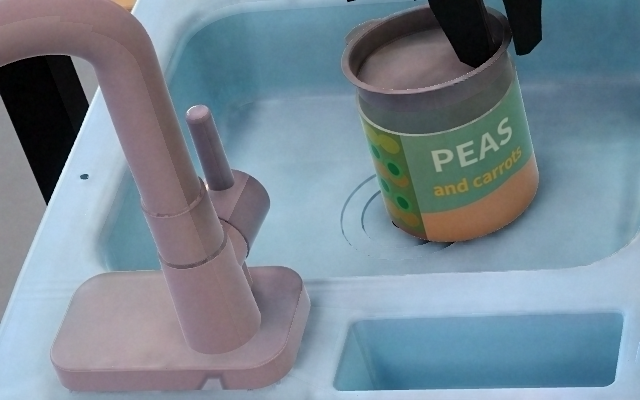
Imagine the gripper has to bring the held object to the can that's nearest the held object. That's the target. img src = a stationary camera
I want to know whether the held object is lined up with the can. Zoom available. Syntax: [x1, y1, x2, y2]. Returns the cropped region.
[260, 0, 570, 310]
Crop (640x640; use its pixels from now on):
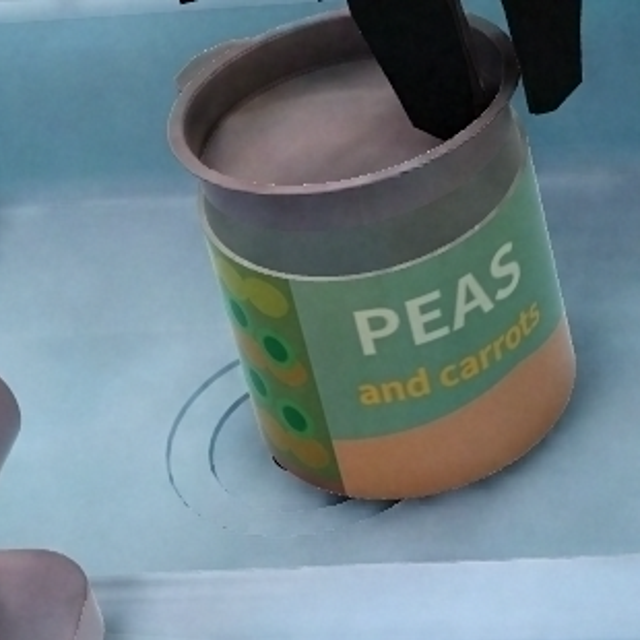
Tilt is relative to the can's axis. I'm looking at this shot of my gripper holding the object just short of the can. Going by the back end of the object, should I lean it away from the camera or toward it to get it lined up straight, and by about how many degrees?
Toward the camera, 7°
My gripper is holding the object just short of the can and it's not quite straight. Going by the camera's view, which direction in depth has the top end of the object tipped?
Away from the camera
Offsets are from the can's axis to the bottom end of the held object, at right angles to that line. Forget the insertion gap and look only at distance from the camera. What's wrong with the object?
Too close to the camera.
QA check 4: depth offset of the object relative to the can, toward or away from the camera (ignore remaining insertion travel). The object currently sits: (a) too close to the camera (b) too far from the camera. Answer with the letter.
a
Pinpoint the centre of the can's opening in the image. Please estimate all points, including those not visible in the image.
(361, 171)
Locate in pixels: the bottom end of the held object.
(354, 142)
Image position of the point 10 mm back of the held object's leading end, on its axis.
(343, 97)
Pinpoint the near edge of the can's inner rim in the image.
(386, 269)
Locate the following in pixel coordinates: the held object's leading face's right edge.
(511, 103)
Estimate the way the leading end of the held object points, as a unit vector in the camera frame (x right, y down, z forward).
[0.24, 0.81, 0.54]
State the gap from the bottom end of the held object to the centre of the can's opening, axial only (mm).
8 mm
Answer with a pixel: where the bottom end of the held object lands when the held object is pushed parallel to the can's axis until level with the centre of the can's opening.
(362, 174)
